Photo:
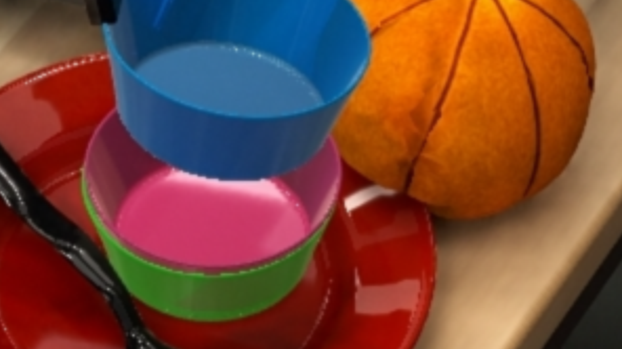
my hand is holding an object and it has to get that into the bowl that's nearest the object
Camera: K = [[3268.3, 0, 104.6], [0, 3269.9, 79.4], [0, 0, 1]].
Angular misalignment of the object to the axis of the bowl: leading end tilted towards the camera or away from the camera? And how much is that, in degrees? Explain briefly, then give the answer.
Leading end at x=222, y=113
30 mm back along its center line: x=231, y=62
If it were straight, that would be at x=222, y=68
The difference has a component of 6.8 px away from the camera
At about 1.65 px/mm, that's 6.8 / 1.65 = 4.1 mm
Its back end leans asin(4.1 / 30) = 8° that way, so its leading end points towards the camera
Answer: 8° towards
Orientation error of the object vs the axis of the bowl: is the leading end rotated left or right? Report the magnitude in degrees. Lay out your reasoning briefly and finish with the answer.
Leading end at x=222, y=113
30 mm back along its center line: x=231, y=62
If it were straight, that would be at x=222, y=68
The difference has a component of 8.7 px right
At about 2.26 px/mm, that's 8.7 / 2.26 = 3.8 mm
Its back end leans asin(3.8 / 30) = 7° that way, so its leading end points left
Answer: 7° left
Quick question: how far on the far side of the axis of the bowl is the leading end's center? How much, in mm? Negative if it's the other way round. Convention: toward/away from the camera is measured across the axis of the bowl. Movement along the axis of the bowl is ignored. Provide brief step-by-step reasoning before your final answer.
Leading end at x=222, y=113, bowl at x=213, y=169
Gap along the axis ≈ 50.6 mm
Pushed straight in, it lands at x=222, y=187
Its miss has a component of 17.9 px towards the camera
Scale that way ≈ 1.64 px/mm
Offset = 17.9 / 1.64 = 10.9 mm
Answer: -10.9
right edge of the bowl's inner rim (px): x=338, y=169
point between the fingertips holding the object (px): x=107, y=11
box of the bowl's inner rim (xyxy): [88, 78, 337, 265]
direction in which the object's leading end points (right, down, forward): [-0.11, 0.77, 0.63]
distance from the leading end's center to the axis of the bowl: 11.7 mm
